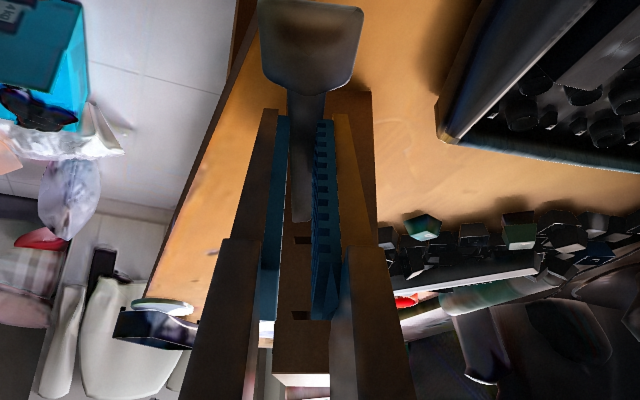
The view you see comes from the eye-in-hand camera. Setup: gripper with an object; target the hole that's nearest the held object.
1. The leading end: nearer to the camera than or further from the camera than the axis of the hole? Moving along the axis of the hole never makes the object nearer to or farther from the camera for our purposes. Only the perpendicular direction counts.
Nearer
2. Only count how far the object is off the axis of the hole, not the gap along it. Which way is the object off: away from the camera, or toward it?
toward
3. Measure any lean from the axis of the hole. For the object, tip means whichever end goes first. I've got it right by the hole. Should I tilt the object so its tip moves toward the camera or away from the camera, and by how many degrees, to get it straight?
Tip away from the camera, 25.5°
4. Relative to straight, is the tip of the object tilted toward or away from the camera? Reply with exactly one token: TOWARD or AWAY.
TOWARD
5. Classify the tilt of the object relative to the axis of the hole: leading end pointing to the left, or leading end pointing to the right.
Left
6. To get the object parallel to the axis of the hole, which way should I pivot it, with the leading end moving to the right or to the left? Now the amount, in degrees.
8.4 degrees right
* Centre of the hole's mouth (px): (307, 240)
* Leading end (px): (301, 221)
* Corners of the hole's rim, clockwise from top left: (293, 236), (321, 236), (321, 244), (293, 244)
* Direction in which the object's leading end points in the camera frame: [-0.07, 0.79, 0.61]
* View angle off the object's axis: 49.5 degrees
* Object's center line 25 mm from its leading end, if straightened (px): (295, 179)
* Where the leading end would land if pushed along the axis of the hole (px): (305, 248)
